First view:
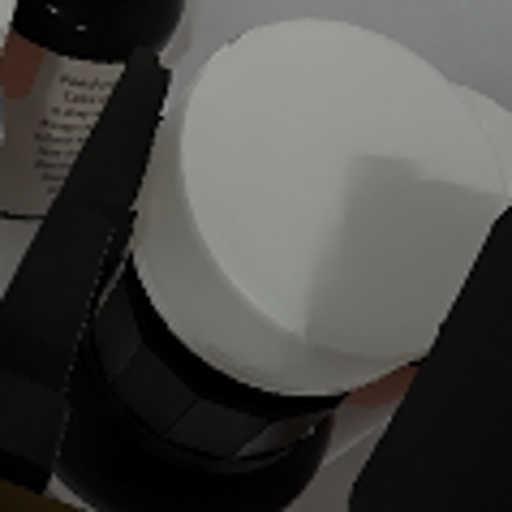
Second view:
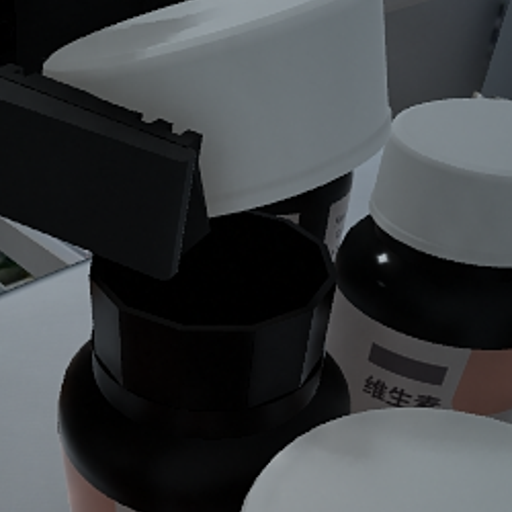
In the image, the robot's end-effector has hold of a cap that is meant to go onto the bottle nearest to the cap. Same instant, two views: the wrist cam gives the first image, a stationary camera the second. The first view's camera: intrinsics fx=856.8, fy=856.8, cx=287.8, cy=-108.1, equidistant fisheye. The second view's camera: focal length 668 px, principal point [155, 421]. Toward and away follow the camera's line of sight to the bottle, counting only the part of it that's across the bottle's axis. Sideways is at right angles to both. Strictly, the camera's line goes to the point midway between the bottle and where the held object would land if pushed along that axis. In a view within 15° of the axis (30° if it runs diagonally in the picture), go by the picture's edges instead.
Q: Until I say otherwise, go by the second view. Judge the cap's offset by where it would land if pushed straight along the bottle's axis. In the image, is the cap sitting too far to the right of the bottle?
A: Yes

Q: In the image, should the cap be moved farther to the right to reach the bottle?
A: No

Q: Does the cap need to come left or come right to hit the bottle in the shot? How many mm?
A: Left, 1.5 mm

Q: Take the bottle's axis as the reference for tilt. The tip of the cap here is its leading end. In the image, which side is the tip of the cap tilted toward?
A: Right

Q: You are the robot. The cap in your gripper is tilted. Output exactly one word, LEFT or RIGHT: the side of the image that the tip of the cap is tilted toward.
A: RIGHT

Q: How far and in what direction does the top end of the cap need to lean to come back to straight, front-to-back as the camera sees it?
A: 5° toward the camera

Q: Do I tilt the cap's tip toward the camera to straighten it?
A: No.

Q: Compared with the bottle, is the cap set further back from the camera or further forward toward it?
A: Further back

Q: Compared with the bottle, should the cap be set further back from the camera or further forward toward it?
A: Further forward
